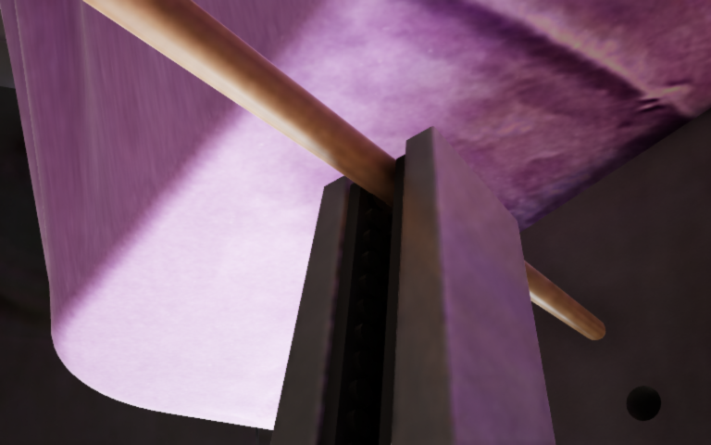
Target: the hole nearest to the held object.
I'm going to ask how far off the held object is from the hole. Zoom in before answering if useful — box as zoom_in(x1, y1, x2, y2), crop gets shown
zoom_in(480, 235, 690, 445)
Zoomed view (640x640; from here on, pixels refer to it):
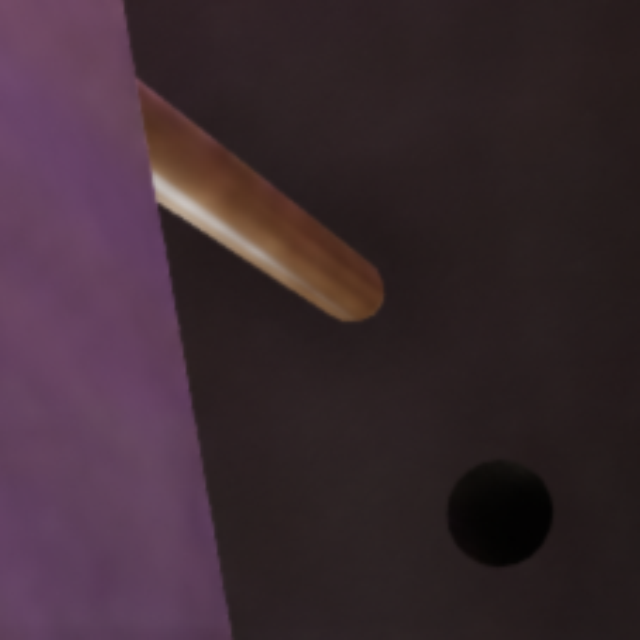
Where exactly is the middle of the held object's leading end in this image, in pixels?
(362, 298)
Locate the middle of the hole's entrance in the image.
(499, 513)
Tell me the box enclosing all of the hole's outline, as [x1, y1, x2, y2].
[446, 460, 552, 566]
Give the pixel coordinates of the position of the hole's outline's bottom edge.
(508, 566)
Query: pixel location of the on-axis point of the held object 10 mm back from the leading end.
(293, 247)
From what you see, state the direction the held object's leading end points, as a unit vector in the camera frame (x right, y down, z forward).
[0.61, 0.39, 0.69]
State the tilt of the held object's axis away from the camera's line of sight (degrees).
30
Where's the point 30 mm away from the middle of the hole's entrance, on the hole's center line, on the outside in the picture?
(306, 390)
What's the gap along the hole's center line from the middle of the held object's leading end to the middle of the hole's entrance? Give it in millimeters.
21.2 mm
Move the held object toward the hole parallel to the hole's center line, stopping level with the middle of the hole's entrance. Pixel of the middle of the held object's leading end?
(491, 390)
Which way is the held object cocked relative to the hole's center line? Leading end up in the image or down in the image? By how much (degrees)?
0°
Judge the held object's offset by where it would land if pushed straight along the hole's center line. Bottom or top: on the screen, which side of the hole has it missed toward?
top
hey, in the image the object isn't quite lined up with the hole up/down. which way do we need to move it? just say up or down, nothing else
down
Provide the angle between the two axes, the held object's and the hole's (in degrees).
0
